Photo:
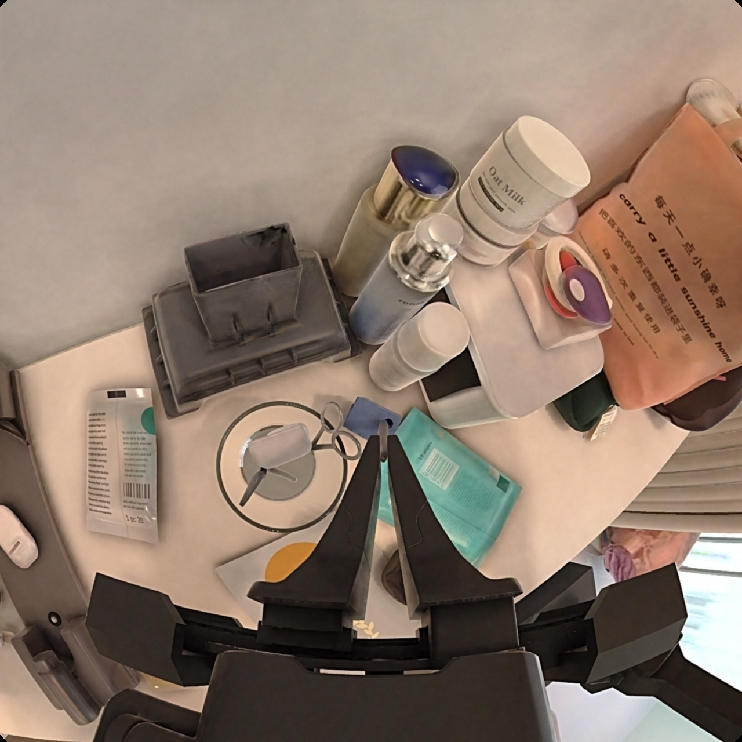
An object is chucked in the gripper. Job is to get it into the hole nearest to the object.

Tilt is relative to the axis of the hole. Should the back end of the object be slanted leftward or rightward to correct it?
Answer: It should be slanted leftward.

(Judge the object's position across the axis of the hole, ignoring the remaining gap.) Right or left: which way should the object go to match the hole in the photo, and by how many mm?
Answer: Right, 3 mm

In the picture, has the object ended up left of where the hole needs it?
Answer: Yes

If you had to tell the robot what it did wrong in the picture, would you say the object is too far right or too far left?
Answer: I'd say it's too far left.

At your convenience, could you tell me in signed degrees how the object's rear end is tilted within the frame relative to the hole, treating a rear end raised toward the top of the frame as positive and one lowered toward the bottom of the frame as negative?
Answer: -4.2°

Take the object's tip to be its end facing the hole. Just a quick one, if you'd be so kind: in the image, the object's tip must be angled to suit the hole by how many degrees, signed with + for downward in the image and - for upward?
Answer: +4.2°

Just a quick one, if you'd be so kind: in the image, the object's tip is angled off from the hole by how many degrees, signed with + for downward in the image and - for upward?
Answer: -4.2°
